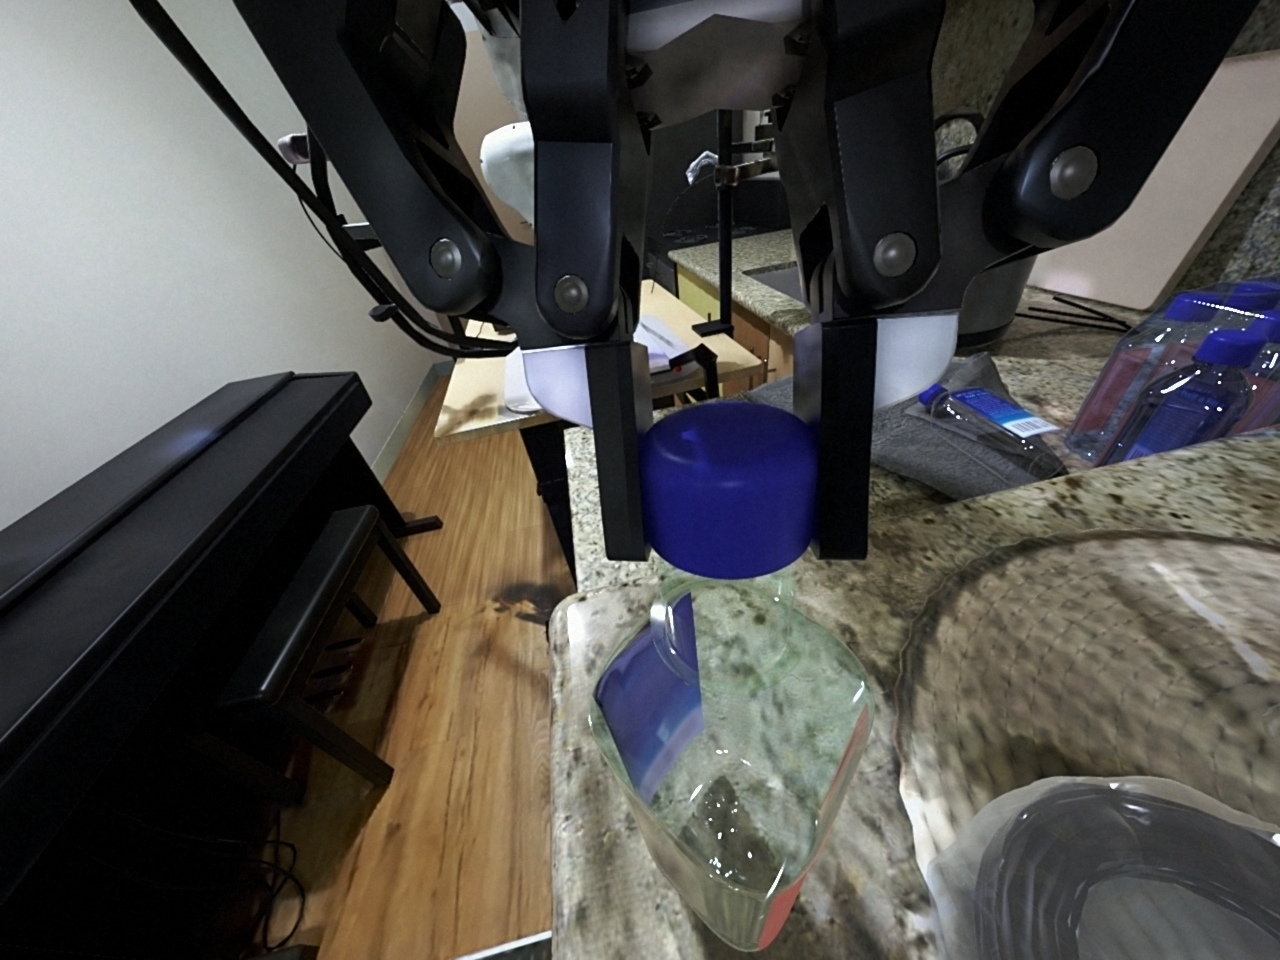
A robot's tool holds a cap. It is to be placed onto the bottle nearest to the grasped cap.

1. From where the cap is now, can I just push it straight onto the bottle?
Not yet. Tilt the cap's tail end 6° to the near side, pivoting on its leading end. Shift the cap 7.3 mm to the near side. Then guide it straight on.
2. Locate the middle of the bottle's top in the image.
[724, 573]
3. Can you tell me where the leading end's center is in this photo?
[725, 522]
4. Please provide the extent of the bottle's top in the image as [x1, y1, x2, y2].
[658, 526, 795, 634]
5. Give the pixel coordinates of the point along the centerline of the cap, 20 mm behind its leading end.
[724, 427]
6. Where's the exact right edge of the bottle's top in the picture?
[796, 575]
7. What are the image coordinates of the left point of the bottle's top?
[657, 571]
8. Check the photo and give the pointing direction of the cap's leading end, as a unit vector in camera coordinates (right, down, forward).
[0.12, 0.85, 0.52]
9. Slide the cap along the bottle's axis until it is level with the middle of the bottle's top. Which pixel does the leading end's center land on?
[726, 545]
